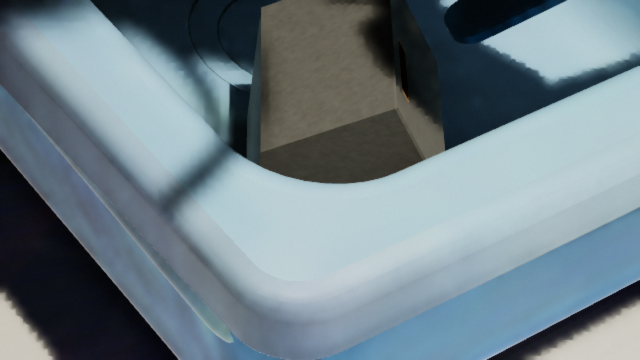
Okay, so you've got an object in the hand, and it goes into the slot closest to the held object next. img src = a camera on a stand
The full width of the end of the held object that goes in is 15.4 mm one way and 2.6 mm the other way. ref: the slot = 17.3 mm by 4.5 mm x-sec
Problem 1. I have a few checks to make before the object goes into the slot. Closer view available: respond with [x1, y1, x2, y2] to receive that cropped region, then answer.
[330, 0, 520, 190]
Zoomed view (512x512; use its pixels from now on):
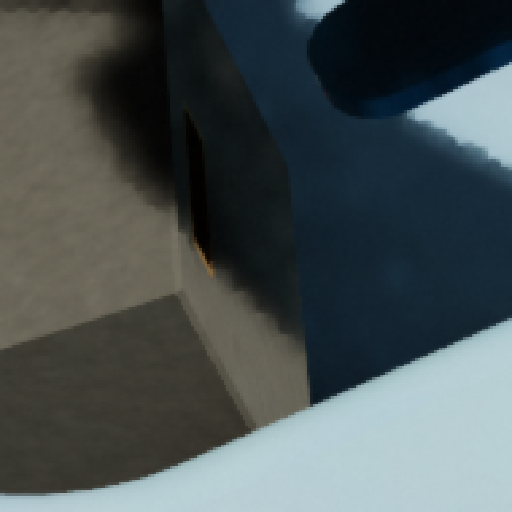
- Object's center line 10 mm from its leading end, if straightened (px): (427, 45)
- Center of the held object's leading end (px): (318, 82)
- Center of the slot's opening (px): (198, 187)
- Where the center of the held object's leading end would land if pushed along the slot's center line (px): (179, 128)
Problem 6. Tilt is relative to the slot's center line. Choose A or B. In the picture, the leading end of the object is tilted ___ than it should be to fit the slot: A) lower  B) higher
A
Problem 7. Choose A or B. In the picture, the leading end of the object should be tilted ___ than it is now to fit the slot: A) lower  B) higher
B
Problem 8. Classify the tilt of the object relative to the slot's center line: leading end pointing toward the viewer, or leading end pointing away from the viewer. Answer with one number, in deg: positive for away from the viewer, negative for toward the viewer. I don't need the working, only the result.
-13
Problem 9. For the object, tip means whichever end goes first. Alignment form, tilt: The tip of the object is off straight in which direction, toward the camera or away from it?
The tip is off straight by 13° toward the camera.
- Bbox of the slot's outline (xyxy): [183, 105, 212, 271]
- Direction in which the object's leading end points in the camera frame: [-0.90, 0.43, 0.04]
